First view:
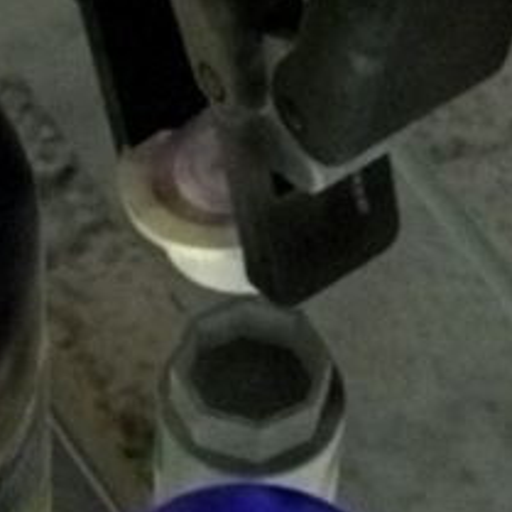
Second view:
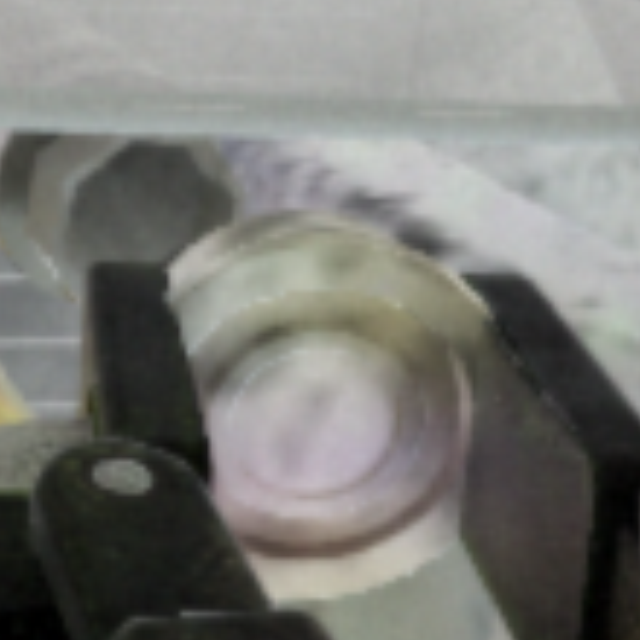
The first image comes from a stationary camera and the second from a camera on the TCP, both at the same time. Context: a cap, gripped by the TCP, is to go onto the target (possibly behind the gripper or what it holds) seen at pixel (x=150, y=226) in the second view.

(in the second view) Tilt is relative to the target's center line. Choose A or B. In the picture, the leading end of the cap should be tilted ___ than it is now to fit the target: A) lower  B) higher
A
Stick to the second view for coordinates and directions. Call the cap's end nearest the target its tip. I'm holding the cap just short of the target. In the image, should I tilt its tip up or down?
Down
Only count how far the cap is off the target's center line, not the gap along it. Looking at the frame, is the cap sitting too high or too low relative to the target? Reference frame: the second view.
Too high
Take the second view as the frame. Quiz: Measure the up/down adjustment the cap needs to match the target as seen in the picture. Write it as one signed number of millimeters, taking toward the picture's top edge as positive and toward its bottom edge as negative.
-0.9 mm
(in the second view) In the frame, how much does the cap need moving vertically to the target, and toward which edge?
0.9 mm, toward the bottom edge
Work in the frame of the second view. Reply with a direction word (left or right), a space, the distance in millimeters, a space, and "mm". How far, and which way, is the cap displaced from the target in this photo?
left 0.6 mm
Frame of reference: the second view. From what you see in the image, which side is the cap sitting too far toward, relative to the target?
The left
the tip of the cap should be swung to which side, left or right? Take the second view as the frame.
left
